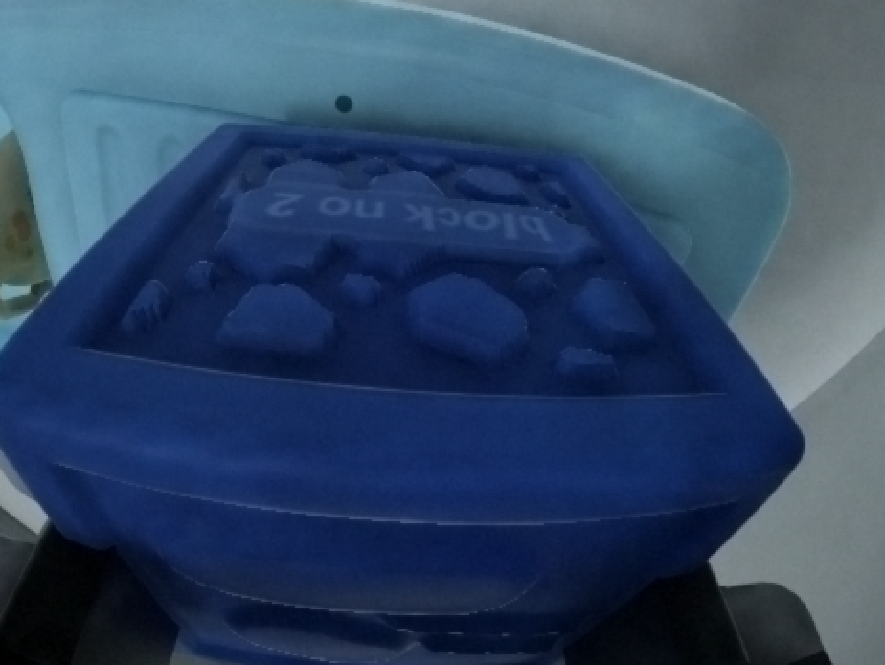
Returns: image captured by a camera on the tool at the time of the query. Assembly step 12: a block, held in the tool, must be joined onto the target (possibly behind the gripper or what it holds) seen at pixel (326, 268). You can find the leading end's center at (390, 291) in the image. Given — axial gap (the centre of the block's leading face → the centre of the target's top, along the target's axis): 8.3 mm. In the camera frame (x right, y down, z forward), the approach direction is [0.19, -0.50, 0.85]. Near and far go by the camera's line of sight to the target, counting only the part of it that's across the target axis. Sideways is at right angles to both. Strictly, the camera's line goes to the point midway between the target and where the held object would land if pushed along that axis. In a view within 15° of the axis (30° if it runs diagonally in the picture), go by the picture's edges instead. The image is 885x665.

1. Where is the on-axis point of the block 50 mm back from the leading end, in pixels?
(378, 599)
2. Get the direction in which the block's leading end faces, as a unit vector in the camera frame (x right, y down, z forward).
[0.02, -0.49, 0.87]
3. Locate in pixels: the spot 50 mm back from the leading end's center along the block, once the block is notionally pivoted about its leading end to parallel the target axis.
(288, 589)
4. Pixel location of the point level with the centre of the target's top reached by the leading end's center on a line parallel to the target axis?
(399, 265)
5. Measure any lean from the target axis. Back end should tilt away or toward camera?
away
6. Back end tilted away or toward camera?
toward
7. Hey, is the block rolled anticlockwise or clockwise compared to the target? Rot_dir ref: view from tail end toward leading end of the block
anticlockwise
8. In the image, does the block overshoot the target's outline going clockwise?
No.
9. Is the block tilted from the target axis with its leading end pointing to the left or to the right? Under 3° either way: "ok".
left
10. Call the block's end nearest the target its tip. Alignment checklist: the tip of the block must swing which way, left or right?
right
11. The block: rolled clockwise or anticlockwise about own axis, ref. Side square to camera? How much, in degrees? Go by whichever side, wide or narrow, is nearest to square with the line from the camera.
clockwise, 4°
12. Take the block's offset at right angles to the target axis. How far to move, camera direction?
7 mm away from the camera.
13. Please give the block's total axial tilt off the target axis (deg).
10°
